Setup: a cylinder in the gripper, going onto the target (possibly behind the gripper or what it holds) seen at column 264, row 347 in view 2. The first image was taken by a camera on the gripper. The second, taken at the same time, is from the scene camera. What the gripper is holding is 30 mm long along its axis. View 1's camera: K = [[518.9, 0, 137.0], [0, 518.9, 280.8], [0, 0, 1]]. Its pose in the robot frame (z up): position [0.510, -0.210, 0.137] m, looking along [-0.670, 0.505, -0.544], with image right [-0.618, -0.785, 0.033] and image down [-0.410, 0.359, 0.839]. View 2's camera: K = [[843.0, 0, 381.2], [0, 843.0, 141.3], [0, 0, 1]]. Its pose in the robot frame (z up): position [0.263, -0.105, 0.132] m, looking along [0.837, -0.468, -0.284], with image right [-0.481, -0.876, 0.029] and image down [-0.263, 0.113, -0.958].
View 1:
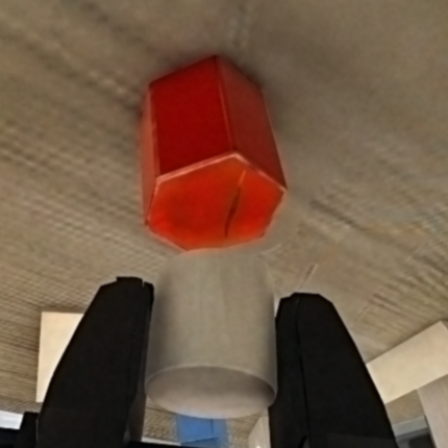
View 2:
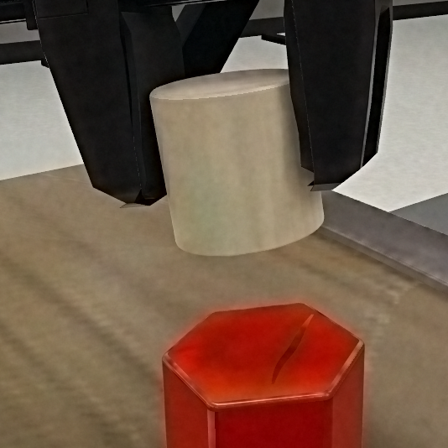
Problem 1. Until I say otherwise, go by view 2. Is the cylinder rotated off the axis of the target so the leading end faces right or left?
Right

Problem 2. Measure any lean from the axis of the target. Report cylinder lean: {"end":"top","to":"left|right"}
{"end":"top","to":"left"}

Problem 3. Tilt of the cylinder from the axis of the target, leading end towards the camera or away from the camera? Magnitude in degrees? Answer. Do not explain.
4° towards

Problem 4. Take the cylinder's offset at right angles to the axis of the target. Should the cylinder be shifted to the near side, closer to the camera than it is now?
Yes

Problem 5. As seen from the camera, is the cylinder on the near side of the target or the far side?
far
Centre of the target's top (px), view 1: (212, 211)
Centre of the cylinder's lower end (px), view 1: (213, 283)
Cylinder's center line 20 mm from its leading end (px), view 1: (210, 354)
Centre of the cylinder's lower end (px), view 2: (251, 229)
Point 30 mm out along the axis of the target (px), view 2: (262, 209)
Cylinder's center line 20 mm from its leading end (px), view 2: (235, 131)
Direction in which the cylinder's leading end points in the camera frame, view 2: [0.11, 0.97, 0.23]
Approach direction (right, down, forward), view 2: [-0.03, 0.96, 0.28]
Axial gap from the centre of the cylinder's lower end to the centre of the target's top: 25 mm
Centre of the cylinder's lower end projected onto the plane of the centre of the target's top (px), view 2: (252, 341)
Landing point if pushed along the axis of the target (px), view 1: (203, 207)

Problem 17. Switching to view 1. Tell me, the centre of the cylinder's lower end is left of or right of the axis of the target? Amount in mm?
2 mm left

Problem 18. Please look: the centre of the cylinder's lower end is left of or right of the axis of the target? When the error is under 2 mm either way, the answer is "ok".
Left
